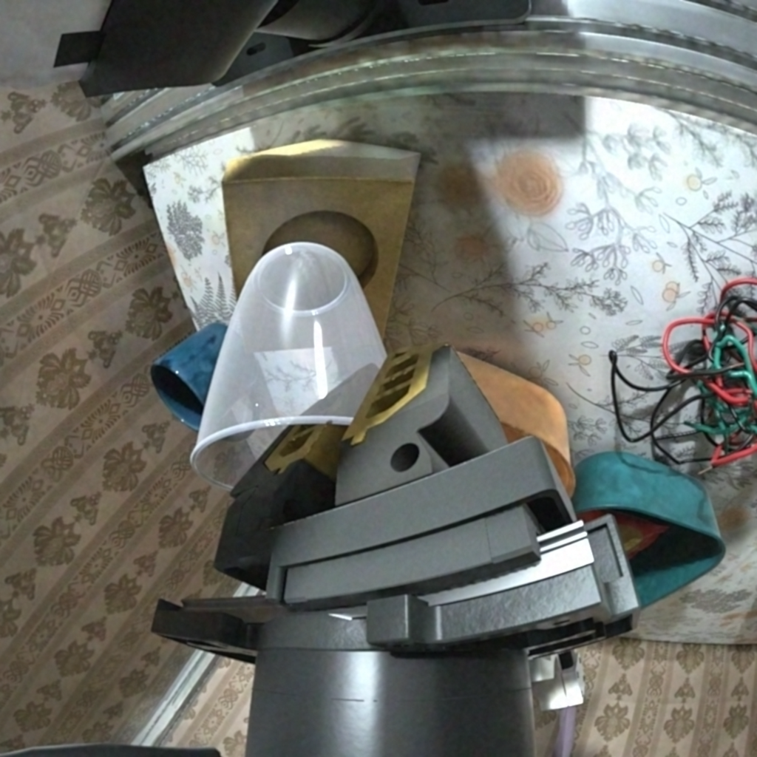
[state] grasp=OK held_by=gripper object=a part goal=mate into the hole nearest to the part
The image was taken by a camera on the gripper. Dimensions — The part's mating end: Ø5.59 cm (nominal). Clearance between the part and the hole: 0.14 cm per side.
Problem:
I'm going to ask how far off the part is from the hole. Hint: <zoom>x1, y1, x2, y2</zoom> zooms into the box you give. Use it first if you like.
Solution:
<zoom>100, 120, 460, 480</zoom>
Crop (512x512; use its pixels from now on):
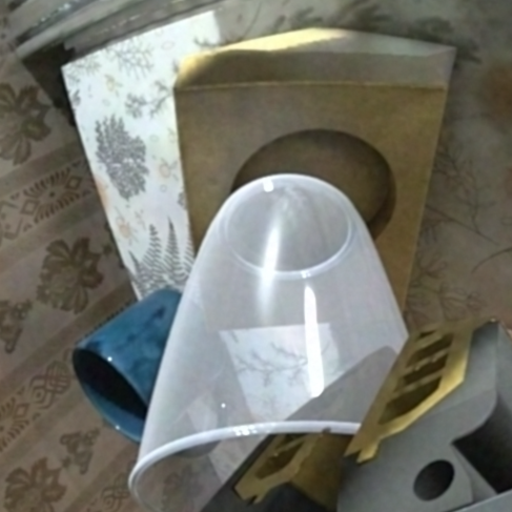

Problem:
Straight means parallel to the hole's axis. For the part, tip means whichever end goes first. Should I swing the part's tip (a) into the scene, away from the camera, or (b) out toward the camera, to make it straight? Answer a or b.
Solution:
a

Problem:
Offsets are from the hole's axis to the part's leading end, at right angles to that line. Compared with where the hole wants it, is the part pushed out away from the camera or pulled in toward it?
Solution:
Pushed out

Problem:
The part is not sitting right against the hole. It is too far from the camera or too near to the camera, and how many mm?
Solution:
Too far from the camera, by 6 mm.

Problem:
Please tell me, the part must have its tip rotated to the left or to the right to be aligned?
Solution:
To the left.

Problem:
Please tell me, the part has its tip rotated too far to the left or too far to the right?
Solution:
Too far to the right.

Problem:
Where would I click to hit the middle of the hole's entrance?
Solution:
(313, 203)

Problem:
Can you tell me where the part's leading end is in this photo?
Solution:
(287, 228)

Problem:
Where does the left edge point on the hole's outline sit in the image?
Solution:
(230, 216)

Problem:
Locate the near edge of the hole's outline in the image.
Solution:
(306, 129)

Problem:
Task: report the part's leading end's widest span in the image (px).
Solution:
142

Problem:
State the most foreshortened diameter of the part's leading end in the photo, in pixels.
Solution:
103

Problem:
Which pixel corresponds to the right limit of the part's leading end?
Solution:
(358, 222)

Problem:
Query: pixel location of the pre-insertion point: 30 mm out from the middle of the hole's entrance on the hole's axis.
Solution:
(322, 258)

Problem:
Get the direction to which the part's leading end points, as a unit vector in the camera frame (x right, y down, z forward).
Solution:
[-0.13, -0.85, 0.52]

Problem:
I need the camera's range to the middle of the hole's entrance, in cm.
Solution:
18.9 cm

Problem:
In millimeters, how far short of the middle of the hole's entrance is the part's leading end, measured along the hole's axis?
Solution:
4 mm

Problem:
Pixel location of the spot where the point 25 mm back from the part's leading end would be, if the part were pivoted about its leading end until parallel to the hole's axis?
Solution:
(292, 276)

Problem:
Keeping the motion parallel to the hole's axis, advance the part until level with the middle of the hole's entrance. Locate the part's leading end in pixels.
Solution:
(286, 221)

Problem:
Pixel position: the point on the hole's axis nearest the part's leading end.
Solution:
(314, 210)

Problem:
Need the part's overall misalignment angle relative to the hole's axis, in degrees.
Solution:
7
